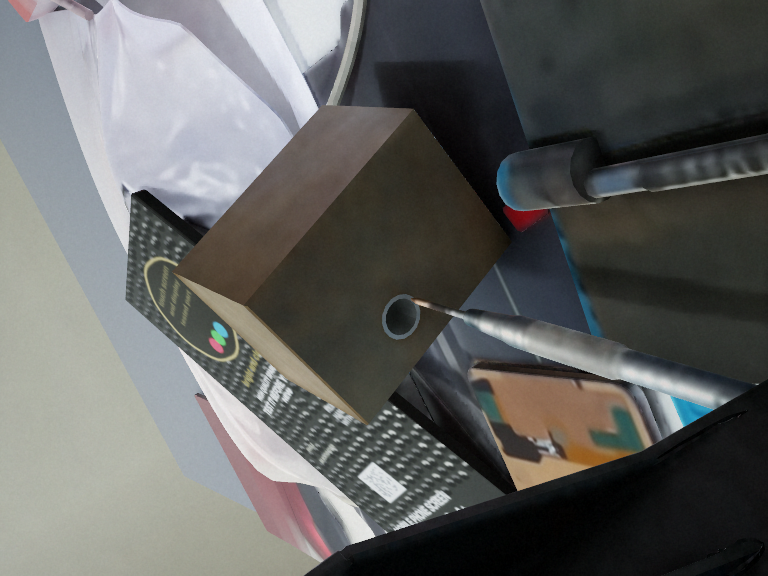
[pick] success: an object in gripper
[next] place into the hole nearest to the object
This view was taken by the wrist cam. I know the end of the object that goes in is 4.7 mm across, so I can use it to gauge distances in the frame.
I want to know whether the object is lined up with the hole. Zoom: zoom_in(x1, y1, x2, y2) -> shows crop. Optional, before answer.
zoom_in(350, 210, 490, 350)
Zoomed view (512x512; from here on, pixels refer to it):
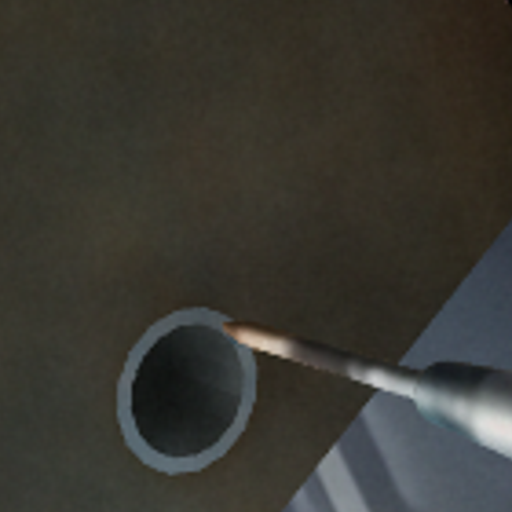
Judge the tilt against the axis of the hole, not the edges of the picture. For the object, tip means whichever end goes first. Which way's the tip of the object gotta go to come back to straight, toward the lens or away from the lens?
Toward
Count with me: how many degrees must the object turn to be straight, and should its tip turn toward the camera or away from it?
3 degrees, toward the camera.
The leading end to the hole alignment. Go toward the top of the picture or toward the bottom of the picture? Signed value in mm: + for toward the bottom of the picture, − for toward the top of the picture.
5.1
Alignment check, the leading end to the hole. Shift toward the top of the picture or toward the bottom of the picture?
Down
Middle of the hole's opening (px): (188, 391)
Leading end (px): (224, 325)
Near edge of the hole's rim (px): (135, 372)
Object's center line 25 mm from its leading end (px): (441, 391)
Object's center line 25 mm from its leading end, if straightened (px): (454, 403)
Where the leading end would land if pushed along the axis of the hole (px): (207, 320)
